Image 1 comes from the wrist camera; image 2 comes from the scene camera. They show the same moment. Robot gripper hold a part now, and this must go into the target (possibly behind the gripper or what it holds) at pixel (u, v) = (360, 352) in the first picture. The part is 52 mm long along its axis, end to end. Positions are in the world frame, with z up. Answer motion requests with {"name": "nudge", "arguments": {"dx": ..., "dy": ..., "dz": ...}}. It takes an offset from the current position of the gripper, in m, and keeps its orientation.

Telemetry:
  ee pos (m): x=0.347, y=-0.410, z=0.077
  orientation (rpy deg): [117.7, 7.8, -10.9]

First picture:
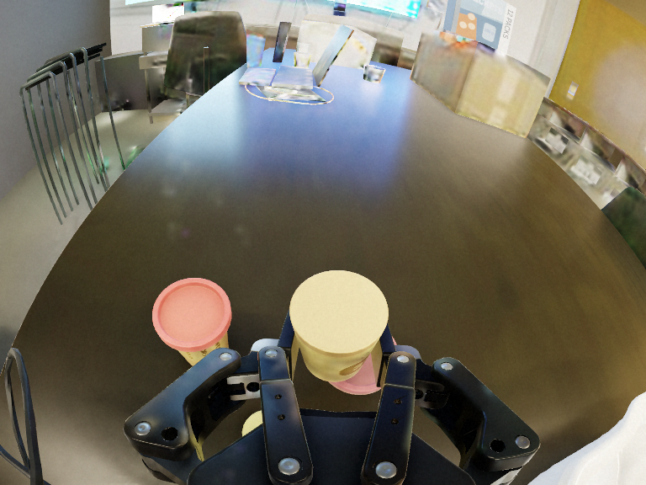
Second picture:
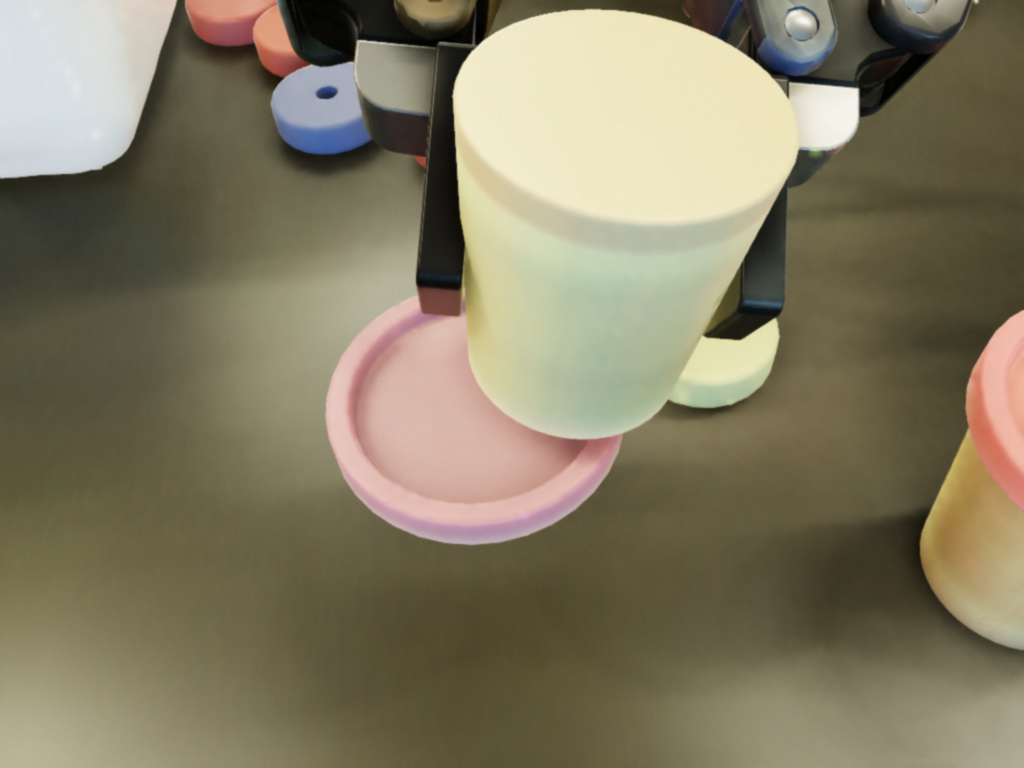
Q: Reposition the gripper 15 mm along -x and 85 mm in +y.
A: {"name": "nudge", "arguments": {"dx": -0.015, "dy": 0.085, "dz": 0.000}}
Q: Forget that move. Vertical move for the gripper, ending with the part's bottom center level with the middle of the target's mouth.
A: {"name": "nudge", "arguments": {"dx": 0.000, "dy": 0.000, "dz": -0.004}}
